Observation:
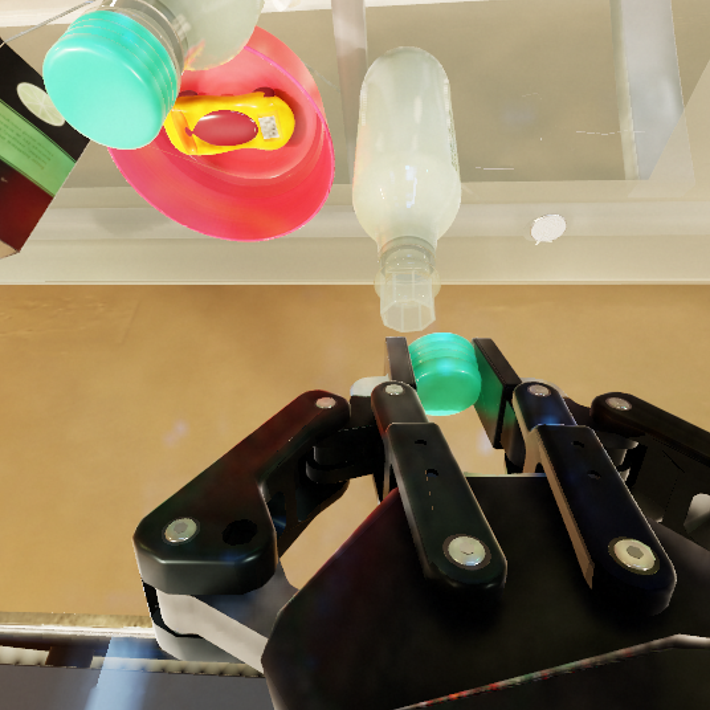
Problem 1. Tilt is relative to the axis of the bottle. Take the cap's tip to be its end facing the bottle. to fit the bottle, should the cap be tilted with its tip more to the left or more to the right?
right

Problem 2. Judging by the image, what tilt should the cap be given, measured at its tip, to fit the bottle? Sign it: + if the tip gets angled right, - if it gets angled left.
5°

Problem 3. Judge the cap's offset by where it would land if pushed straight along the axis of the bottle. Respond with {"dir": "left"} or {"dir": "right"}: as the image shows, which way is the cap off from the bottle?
{"dir": "right"}

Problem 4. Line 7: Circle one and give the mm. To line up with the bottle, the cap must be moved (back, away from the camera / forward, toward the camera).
Forward, toward the camera, 5 mm

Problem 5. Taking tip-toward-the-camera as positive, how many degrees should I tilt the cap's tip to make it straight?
9 degrees
